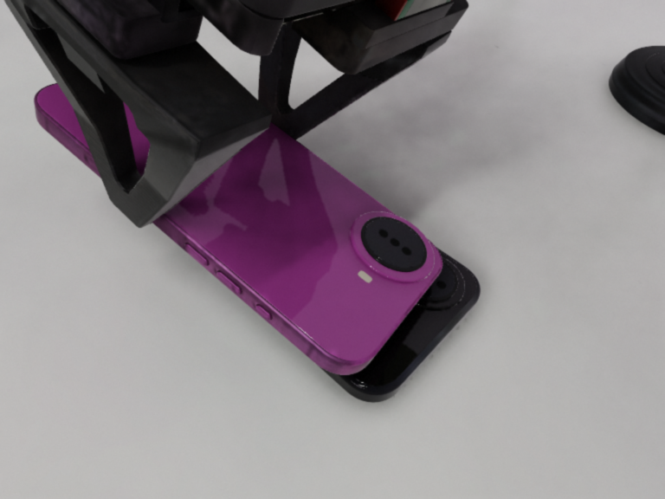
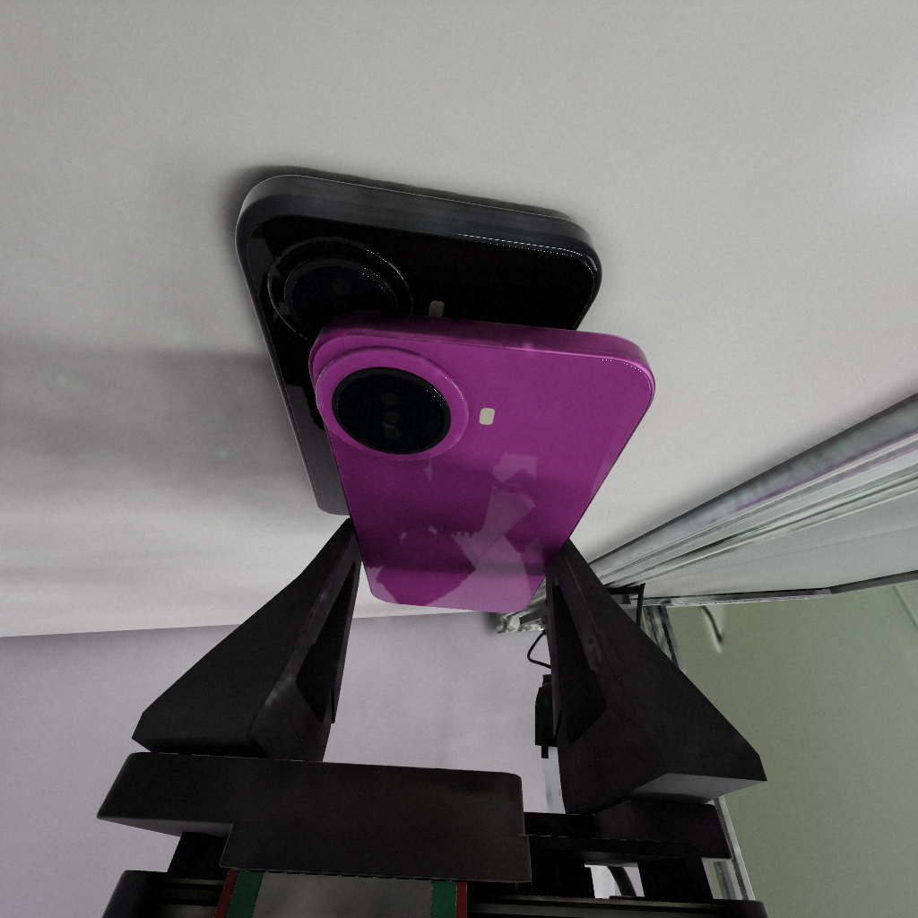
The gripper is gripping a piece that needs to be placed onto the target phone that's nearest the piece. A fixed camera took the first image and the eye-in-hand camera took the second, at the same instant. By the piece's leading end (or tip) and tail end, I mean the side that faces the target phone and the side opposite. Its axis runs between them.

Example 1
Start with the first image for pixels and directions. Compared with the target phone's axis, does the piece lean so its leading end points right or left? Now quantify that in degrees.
14° left

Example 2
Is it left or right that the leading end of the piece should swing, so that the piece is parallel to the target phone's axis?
Right

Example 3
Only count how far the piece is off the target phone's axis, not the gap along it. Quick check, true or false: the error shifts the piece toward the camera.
True

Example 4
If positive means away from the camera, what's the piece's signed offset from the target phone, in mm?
-4.9 mm

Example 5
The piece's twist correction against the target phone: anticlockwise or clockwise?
The twist correction is clockwise.

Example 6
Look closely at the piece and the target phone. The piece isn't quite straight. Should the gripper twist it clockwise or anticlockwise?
clockwise
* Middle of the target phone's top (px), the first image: [296, 226]
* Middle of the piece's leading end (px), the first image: [243, 194]
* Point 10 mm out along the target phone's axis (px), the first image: [297, 209]
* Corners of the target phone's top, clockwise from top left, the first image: [119, 176], [246, 117], [493, 282], [378, 407]
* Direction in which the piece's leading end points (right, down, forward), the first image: [-0.33, 0.64, 0.70]
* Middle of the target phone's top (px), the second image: [407, 441]
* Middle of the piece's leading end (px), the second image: [460, 514]
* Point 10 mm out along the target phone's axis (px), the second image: [408, 468]
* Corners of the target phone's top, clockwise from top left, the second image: [211, 190], [628, 252], [466, 516], [319, 517]
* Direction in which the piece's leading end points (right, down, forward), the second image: [0.06, -0.77, 0.63]
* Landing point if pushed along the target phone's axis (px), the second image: [456, 457]
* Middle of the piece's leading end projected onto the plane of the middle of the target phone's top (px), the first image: [246, 235]

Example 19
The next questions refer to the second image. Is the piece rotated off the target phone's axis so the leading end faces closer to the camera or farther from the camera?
Farther
